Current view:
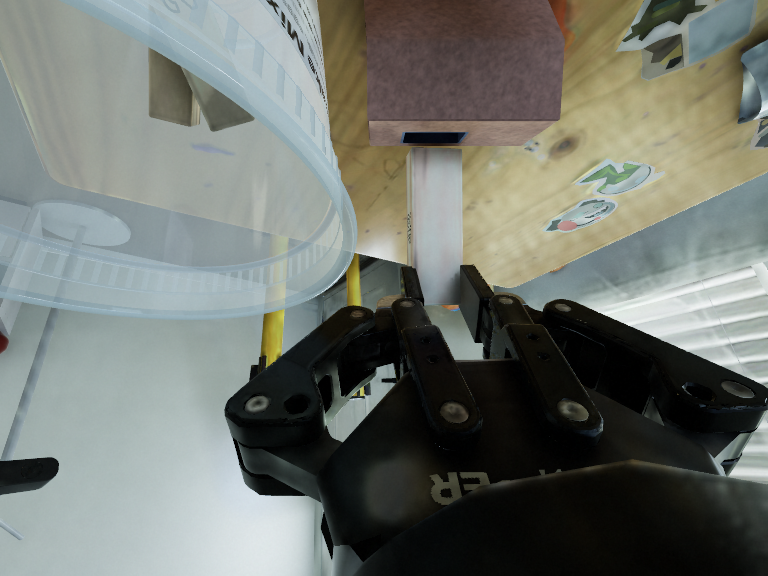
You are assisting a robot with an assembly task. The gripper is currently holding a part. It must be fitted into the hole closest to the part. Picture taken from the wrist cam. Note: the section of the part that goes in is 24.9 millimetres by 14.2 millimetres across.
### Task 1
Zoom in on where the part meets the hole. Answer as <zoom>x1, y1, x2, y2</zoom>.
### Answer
<zoom>300, 50, 590, 340</zoom>
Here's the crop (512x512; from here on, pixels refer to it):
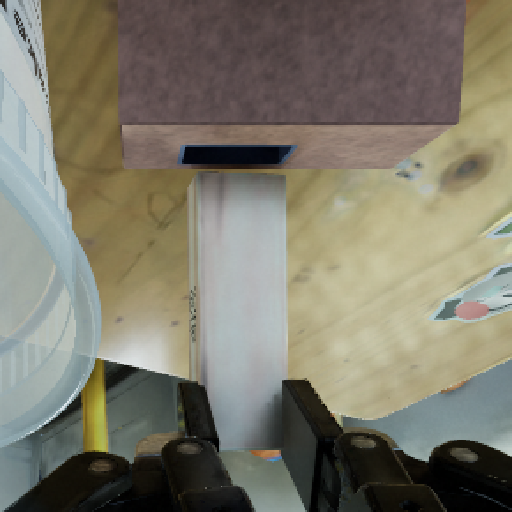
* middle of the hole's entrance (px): (234, 155)
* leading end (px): (235, 181)
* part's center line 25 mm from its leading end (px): (236, 271)
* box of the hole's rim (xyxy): [181, 145, 293, 164]
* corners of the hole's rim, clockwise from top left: (185, 145), (293, 145), (278, 164), (181, 164)
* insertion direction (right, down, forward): [0.00, -0.99, -0.13]
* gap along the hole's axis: 3 mm
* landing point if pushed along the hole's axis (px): (235, 168)
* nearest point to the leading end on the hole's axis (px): (234, 169)
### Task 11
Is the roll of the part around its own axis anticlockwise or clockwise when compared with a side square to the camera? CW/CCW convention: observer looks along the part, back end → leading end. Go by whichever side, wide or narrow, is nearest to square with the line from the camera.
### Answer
clockwise
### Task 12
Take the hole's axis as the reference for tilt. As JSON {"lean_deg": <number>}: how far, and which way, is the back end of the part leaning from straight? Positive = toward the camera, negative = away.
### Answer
{"lean_deg": 5}
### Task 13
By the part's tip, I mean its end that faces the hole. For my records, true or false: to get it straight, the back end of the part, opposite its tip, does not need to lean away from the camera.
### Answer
False
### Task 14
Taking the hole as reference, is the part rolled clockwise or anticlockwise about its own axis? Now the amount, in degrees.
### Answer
clockwise, 7 deg
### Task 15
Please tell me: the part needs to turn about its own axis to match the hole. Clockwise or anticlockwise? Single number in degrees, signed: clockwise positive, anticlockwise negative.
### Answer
-7
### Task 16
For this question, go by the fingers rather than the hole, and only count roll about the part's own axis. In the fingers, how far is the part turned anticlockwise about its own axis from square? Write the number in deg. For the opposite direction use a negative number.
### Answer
-7
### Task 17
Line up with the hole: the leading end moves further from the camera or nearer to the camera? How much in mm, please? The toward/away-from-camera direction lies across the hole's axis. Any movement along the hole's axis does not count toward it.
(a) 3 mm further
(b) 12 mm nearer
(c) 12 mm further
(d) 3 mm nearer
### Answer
b
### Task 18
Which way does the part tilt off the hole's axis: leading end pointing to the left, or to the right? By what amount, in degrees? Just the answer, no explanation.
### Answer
left, 1 deg
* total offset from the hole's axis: 12 mm
